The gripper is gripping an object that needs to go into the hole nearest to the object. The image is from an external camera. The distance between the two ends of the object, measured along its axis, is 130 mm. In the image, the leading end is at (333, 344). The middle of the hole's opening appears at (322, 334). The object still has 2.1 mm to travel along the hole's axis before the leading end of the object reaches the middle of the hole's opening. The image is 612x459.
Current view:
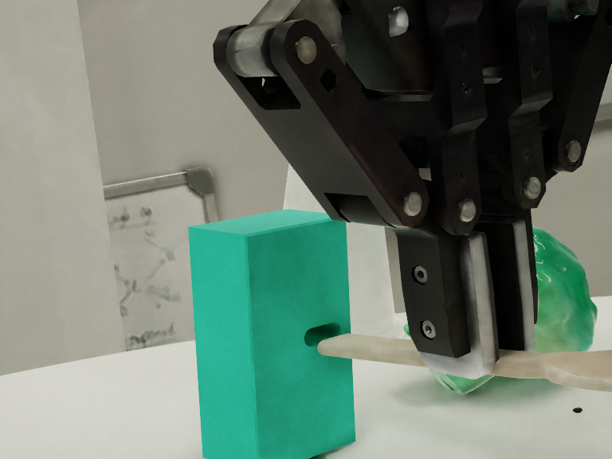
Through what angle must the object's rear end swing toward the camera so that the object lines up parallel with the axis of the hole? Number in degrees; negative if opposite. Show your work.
If it were straight, the object would be seen about 45° from end-on
It's seen about 42° from end-on
Its rear end leans 45 - 42 = 3° toward the camera, so its leading end points away from the camera
Answer: -3
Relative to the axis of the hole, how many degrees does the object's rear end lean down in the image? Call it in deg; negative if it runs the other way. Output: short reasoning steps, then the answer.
Leading end at (333, 344)
50 mm back along its center line: (459, 355)
If it were straight, that would be at (465, 372)
The difference has a component of 15.0 px up in the image
At about 3.81 px/mm, that's 15.0 / 3.81 = 3.9 mm
Its rear end leans asin(3.9 / 50) = 4° that way, so its leading end points down in the image
Answer: -4
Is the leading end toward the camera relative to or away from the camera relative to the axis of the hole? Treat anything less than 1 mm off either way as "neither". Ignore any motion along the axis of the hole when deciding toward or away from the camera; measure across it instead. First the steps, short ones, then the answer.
Leading end at (333, 344), hole at (322, 334)
Gap along the axis ≈ 2.1 mm
Pushed straight in, it lands at (328, 343)
Its miss has a component of 7.8 px away from the camera
Scale that way ≈ 2.43 px/mm
Offset = 7.8 / 2.43 = 3.2 mm
Answer: away
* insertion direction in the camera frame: [-0.68, -0.09, 0.73]
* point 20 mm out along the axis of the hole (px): (371, 344)
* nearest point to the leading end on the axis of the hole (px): (327, 335)
